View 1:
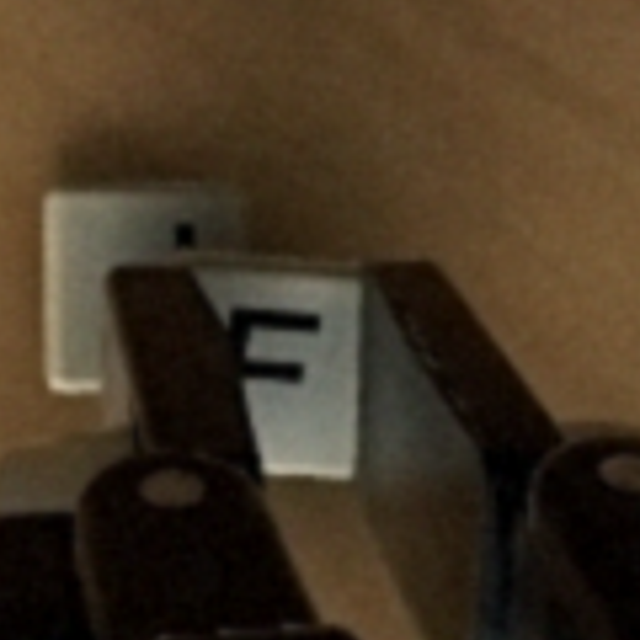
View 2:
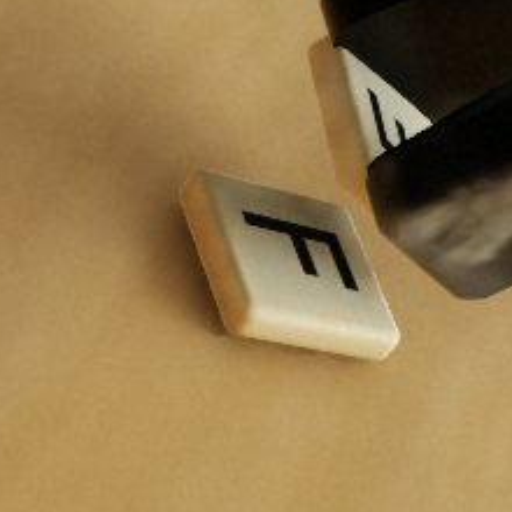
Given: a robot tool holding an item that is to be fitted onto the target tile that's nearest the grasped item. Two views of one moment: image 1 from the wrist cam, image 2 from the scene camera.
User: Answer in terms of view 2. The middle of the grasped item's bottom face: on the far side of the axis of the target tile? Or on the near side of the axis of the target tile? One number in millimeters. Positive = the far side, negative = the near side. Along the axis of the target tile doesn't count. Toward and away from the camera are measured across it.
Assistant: 10.0
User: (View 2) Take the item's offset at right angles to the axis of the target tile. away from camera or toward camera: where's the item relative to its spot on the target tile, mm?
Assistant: away from camera, 10.0 mm
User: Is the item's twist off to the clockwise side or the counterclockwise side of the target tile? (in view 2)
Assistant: clockwise
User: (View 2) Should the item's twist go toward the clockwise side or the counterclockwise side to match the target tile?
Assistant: counterclockwise
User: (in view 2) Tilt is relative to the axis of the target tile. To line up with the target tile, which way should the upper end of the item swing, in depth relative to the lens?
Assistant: Toward the lens
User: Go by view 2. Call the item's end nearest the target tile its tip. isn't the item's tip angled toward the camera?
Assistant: yes
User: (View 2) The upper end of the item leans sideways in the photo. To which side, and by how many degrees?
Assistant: Right, 20°
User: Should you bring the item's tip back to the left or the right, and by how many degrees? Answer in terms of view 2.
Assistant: The right, 20°
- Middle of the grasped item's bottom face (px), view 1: (260, 355)
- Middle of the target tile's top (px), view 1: (152, 285)
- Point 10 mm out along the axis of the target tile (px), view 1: (183, 280)
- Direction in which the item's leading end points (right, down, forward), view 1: [-0.06, -0.23, 0.97]
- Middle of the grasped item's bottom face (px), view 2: (370, 162)
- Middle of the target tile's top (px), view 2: (301, 252)
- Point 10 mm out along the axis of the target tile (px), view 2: (358, 183)
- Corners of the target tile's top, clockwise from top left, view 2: (191, 160), (350, 202), (408, 341), (246, 309)
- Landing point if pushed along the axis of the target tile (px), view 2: (332, 209)
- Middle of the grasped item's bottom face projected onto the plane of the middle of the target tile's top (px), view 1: (235, 356)
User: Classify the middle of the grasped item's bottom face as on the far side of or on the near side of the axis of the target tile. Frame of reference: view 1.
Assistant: Far side
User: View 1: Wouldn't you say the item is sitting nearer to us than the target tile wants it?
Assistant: No
